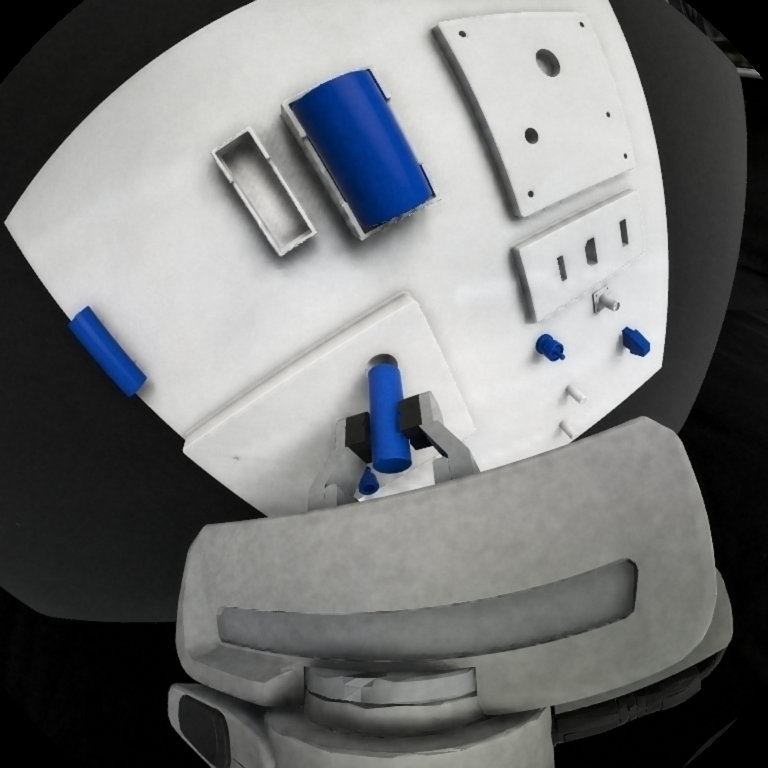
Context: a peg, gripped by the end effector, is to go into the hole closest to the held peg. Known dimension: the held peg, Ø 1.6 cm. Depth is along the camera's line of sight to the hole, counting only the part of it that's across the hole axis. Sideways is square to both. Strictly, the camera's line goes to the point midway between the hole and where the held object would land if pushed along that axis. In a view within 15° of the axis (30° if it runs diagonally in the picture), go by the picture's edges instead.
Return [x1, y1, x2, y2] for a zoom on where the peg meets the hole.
[340, 320, 530, 510]
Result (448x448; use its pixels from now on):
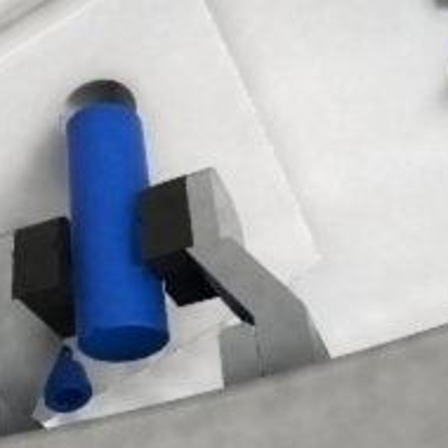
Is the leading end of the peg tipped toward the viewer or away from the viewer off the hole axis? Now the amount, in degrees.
Toward, 13 degrees
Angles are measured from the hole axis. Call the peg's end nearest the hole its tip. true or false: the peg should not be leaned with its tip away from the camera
false
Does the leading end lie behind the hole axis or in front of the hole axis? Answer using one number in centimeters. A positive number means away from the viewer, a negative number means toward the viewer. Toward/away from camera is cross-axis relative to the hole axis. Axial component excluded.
-0.05
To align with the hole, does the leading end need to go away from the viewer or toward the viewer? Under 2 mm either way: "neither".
neither
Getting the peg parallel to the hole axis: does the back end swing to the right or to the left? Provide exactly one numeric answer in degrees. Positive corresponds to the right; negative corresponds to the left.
17
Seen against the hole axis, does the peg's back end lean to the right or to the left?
Left
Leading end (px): [103, 127]
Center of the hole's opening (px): [98, 115]
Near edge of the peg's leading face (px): [88, 104]
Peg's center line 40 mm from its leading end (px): [119, 299]
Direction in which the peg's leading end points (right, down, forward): [-0.07, -0.78, 0.63]
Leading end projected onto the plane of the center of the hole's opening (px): [96, 114]
